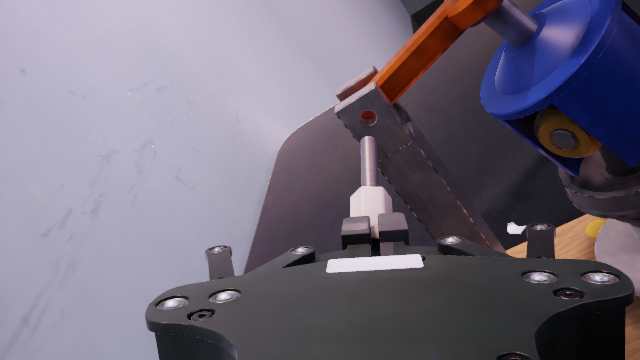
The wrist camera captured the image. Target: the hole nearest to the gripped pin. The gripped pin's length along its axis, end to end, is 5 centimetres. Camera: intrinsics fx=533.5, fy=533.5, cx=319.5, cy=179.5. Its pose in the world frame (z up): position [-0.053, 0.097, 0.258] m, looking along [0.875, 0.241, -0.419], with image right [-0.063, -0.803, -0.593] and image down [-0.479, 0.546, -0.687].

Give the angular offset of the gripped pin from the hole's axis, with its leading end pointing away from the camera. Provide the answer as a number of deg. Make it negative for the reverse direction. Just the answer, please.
-14
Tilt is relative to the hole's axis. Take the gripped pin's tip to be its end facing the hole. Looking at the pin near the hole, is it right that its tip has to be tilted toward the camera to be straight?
No
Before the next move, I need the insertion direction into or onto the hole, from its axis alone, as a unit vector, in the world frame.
[0.99, -0.16, 0.00]
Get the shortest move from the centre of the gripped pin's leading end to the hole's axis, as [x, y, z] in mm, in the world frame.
[0.0, 0.0, -0.2]
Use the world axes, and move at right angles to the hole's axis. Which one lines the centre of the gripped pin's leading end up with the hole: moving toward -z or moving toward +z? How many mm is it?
-z, 0.2 mm
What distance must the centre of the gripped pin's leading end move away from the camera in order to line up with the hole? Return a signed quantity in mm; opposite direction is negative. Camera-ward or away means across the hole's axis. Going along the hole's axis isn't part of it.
0.2
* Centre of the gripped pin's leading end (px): (368,140)
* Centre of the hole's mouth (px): (368,118)
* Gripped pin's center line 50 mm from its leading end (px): (372,251)
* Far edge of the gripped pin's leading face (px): (368,145)
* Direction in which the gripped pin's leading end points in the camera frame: [0.04, -0.74, 0.67]
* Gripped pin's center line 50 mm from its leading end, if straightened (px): (370,223)
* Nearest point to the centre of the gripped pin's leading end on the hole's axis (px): (368,140)
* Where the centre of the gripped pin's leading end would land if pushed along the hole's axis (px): (367,117)
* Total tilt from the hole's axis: 14°
